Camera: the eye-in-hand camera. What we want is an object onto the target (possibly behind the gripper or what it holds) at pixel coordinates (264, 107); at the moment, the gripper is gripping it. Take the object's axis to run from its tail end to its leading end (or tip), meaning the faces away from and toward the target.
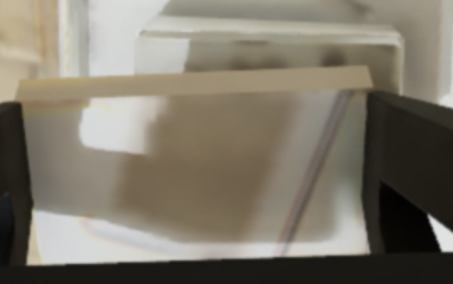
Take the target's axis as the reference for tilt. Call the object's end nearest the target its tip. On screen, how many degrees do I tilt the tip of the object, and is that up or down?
22°, down
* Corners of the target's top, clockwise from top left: (131, 36), (405, 43), (401, 180), (133, 167)
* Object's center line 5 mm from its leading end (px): (200, 176)
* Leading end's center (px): (200, 154)
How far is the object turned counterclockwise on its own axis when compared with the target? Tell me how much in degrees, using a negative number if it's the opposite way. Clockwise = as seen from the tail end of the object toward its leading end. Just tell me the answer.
1
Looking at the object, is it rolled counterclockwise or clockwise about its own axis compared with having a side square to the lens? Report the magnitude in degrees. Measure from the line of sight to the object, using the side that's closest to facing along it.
Counterclockwise, 3 deg
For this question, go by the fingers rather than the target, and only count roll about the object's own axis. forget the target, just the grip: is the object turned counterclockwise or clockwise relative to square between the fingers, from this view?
counterclockwise
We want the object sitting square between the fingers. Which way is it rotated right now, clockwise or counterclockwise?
Right now it's rotated counterclockwise, by 2°.
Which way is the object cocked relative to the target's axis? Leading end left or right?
Left
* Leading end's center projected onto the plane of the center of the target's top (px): (238, 108)
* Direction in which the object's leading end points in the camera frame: [-0.03, -0.53, 0.85]
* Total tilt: 25 deg
